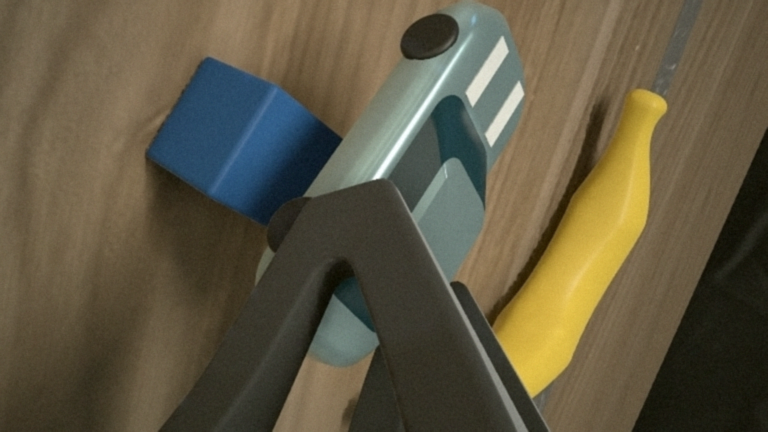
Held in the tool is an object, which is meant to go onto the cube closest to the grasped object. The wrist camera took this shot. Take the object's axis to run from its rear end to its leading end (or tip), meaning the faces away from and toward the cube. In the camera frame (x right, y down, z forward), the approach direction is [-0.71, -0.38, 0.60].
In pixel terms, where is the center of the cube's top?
[283, 167]
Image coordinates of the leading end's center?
[378, 171]
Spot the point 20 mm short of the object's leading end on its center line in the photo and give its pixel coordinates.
[464, 198]
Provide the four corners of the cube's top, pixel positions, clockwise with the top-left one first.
[276, 81], [349, 140], [289, 241], [205, 198]
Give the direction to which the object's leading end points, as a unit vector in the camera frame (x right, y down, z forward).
[-0.75, -0.28, 0.60]
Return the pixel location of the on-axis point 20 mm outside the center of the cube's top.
[349, 202]
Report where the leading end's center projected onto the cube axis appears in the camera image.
[347, 201]
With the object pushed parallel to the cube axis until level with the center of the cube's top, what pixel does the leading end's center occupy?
[313, 140]
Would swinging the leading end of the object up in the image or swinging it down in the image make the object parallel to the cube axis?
Up
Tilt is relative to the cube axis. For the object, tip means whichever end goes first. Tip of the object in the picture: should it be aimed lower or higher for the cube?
higher
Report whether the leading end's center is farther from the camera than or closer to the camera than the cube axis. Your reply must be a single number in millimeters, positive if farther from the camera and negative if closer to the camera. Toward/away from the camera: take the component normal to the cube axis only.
4.2
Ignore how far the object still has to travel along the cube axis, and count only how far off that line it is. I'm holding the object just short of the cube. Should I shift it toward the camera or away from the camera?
I should shift it toward the camera.
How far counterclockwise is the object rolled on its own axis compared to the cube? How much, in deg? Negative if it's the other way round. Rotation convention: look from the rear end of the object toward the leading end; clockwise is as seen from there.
-12
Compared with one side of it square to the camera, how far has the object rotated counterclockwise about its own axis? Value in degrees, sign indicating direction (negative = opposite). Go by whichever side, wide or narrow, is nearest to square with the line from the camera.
-25
